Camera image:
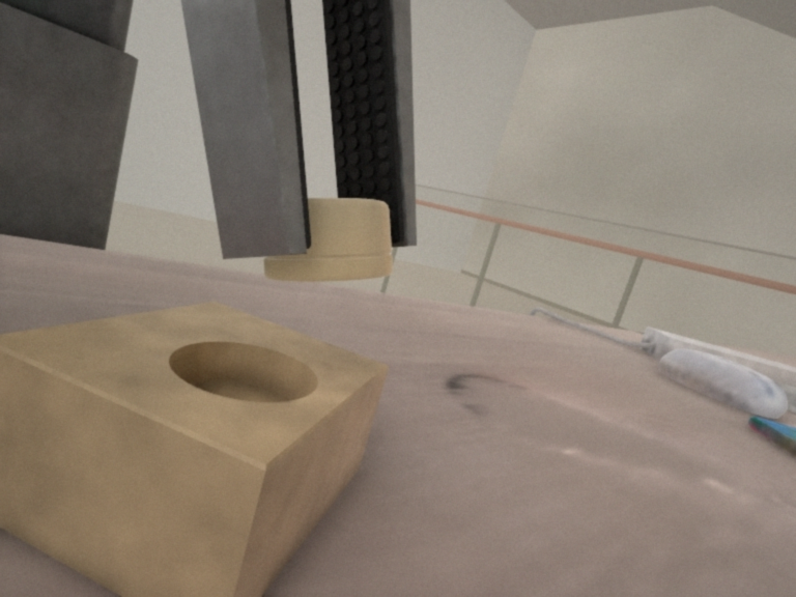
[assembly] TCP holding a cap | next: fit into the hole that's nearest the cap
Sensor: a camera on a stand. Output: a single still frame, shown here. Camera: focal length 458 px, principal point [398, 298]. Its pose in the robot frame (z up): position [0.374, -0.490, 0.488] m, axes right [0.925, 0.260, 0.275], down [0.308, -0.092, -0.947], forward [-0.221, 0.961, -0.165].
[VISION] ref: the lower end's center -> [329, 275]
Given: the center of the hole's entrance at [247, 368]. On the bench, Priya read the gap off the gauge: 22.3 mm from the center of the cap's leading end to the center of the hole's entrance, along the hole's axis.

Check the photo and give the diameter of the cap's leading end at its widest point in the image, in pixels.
128
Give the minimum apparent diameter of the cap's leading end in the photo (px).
11
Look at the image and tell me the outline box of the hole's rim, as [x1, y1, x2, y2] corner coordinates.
[168, 341, 318, 402]
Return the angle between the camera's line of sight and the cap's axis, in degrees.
85.0
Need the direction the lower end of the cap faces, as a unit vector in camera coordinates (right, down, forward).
[0.01, 0.99, 0.14]
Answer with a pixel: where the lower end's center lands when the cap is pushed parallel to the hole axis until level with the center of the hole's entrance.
[307, 361]
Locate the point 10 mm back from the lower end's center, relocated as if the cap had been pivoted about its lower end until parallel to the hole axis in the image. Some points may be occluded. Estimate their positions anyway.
[340, 234]
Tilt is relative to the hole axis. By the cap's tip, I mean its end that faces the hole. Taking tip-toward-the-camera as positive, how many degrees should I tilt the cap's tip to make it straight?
-4.7 degrees
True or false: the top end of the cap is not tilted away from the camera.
False
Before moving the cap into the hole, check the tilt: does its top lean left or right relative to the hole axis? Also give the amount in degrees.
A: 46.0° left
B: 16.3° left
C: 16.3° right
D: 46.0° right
B
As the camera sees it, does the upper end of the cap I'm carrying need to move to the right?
Yes
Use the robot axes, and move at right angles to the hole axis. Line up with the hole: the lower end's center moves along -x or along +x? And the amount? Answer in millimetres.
6.3 mm -x
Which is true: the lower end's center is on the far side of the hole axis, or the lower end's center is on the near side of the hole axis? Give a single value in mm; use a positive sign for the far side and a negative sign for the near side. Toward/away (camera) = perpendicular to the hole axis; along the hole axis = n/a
12.2
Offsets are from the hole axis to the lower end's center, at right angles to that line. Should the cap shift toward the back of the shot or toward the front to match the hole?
Toward the front
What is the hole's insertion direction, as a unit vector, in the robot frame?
[0.00, 0.00, -1.00]
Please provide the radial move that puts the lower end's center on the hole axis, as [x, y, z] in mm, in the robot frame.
[-6.3, -16.4, 0.0]
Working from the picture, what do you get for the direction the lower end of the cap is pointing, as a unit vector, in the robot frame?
[0.29, 0.05, -0.96]
